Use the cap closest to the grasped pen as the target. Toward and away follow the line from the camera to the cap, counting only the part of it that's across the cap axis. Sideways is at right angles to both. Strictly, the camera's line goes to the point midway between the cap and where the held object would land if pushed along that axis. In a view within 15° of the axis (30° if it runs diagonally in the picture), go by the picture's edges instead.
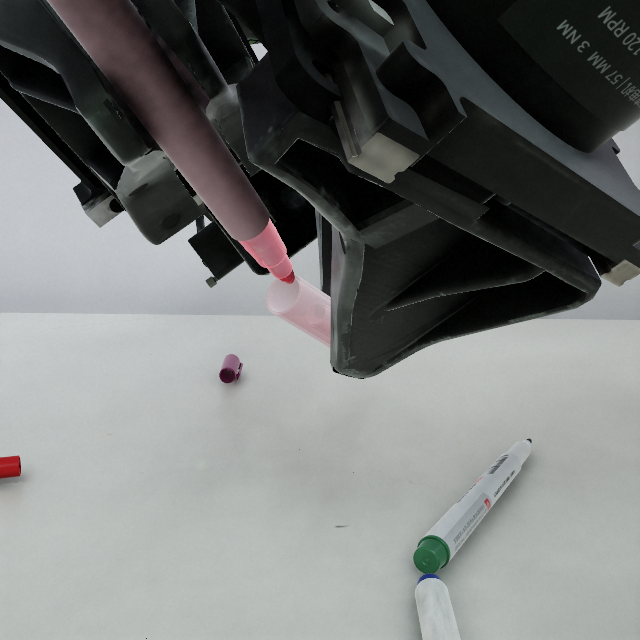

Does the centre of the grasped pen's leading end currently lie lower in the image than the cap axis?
no

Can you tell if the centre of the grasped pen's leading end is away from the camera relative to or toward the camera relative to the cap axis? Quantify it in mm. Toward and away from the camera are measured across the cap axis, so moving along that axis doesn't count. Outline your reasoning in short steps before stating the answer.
Leading end at [291, 281], cap at [283, 293]
Gap along the axis ≈ 0.8 mm
Pushed straight in, it lands at [293, 282]
Its miss has a component of 2.8 px toward the camera
Scale that way ≈ 2.55 px/mm
Offset = 2.8 / 2.55 = 1.1 mm
Answer: toward, 1.1 mm

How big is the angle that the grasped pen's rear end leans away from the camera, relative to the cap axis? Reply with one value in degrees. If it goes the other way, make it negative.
-5

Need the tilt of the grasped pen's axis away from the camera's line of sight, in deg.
43°

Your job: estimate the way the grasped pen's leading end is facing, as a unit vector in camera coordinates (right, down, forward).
[0.37, 0.51, 0.78]

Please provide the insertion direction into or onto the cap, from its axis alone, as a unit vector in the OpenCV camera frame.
[0.57, 0.35, 0.75]

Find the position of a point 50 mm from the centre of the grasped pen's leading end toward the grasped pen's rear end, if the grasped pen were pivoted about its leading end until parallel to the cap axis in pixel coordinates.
[158, 194]
